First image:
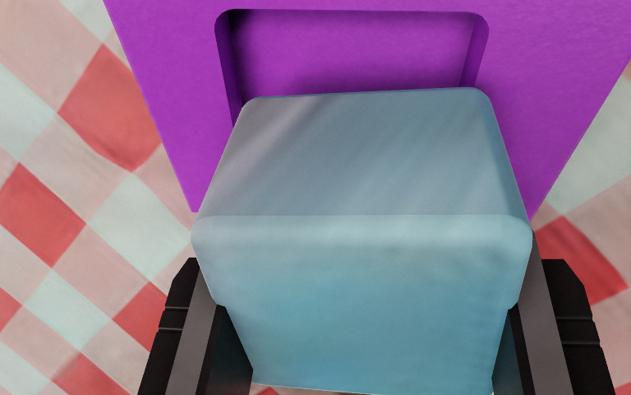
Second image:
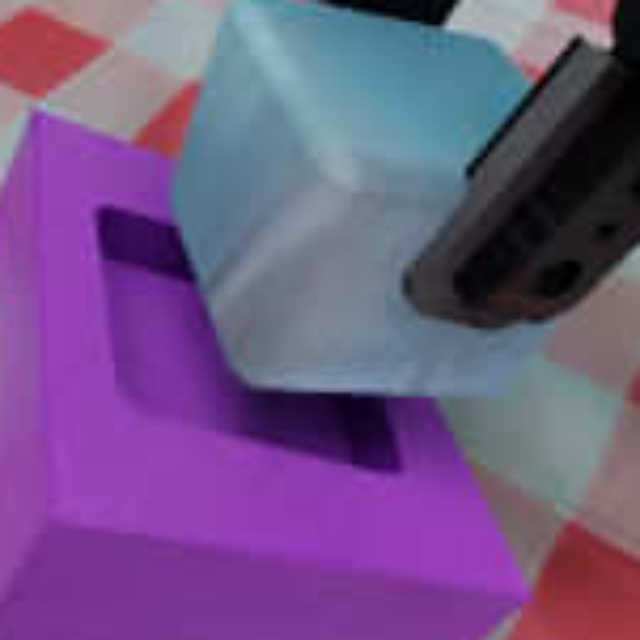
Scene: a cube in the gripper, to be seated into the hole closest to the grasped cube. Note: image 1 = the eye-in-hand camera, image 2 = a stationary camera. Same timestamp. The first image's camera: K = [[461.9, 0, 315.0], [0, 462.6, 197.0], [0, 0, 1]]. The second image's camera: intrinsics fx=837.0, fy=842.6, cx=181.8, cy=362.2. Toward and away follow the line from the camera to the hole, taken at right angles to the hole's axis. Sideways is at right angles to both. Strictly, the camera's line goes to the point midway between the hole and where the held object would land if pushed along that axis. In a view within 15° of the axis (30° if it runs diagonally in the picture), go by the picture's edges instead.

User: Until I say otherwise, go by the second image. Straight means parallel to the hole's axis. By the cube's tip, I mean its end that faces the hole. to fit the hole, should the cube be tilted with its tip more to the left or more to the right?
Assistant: left
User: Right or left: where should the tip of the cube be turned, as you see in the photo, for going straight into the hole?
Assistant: left
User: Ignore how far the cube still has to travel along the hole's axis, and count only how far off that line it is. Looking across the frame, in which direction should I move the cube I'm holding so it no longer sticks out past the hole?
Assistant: To the left.
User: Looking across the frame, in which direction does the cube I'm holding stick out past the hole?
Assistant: To the right.
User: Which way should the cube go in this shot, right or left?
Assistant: It should go left.
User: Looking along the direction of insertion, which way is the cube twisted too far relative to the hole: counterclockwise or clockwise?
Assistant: counterclockwise
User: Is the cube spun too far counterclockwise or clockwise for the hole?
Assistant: Counterclockwise
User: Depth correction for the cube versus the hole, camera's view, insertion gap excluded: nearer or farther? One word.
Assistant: nearer
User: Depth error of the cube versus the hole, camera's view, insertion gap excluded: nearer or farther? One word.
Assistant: farther
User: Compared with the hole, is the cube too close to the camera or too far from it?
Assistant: Too far
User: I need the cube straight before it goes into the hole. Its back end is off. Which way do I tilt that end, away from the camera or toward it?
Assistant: Away from the camera.
